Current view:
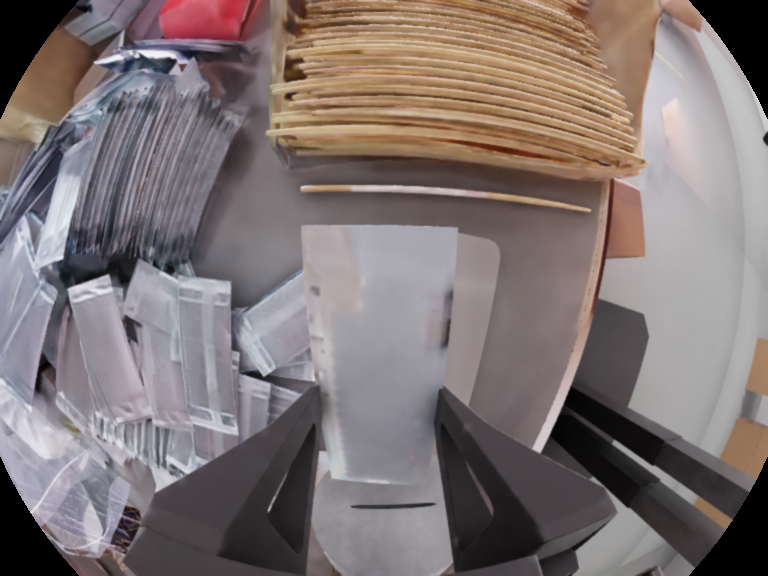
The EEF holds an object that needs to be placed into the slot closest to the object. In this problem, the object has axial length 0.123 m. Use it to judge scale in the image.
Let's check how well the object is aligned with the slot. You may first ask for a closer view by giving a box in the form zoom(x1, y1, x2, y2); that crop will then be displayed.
zoom(150, 116, 610, 576)
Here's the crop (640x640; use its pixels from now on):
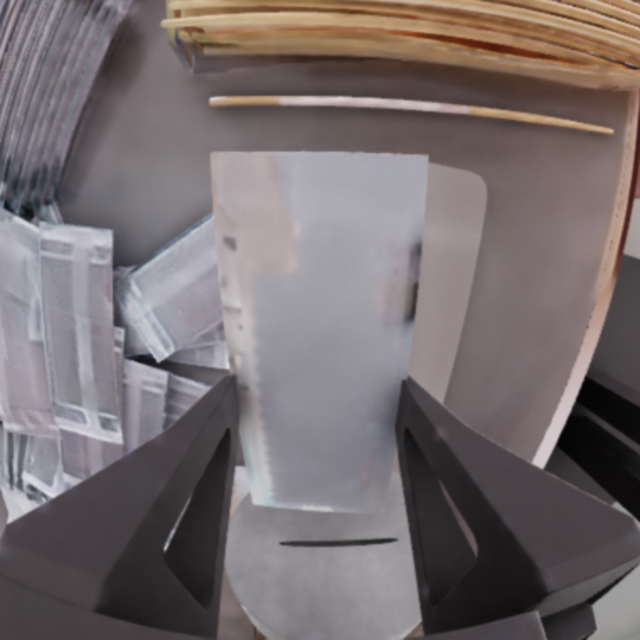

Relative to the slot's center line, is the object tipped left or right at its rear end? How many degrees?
left, 1°

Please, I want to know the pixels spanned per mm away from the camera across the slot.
2.0

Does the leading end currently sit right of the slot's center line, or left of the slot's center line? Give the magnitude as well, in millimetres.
left, 9 mm

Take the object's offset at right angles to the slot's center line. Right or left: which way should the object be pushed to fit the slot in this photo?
It should be pushed to the right.

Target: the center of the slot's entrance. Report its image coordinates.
[339, 543]

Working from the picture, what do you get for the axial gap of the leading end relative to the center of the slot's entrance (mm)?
26 mm

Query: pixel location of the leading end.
[317, 510]

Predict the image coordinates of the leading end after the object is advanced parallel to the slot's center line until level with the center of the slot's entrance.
[317, 538]

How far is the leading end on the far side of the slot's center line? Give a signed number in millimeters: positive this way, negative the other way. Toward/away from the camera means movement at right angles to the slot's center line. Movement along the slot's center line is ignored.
2

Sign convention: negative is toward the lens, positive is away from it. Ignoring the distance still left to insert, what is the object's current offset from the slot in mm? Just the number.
2

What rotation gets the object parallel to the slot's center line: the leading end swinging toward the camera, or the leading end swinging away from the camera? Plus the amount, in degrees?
away, 4°

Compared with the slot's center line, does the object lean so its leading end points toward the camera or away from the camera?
toward

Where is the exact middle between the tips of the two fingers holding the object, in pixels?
[316, 393]

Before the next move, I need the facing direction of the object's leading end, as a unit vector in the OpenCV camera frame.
[-0.01, 0.95, 0.31]
